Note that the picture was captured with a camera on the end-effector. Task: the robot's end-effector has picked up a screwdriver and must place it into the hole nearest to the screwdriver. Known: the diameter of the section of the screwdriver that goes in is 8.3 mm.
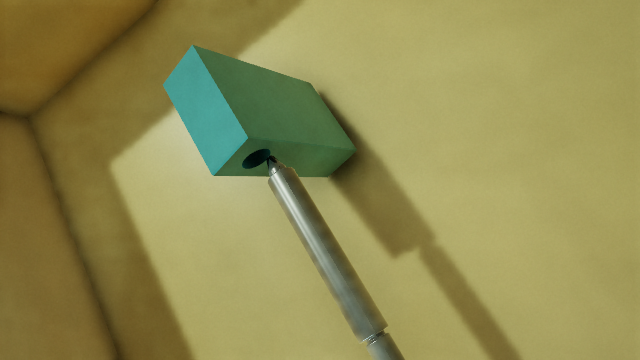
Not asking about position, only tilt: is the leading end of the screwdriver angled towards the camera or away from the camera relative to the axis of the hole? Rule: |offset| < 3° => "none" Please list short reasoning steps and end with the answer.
If it were straight, the screwdriver would be seen about 65° from end-on
It's seen about 63° from end-on
Its back end leans 65 - 63 = 2° towards the camera, so its leading end points away from the camera
So: none
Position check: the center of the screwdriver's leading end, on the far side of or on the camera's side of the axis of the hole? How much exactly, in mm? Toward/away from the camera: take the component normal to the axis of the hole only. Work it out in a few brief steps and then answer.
Leading end at [269, 156], hole at [256, 158]
Gap along the axis ≈ 2.4 mm
Pushed straight in, it lands at [265, 149]
Its miss has a component of 3.4 px towards the camera
Scale that way ≈ 1.55 px/mm
Offset = 3.4 / 1.55 = 2.2 mm
So: camera's side, 2.2 mm
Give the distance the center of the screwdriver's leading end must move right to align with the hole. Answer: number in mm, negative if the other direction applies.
-3.5
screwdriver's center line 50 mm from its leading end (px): [363, 314]
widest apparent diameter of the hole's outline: 32 px
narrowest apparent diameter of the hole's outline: 14 px
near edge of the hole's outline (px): [252, 152]
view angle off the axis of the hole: 64°
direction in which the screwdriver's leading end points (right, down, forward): [-0.50, -0.79, 0.36]
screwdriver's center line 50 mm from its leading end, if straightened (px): [365, 313]
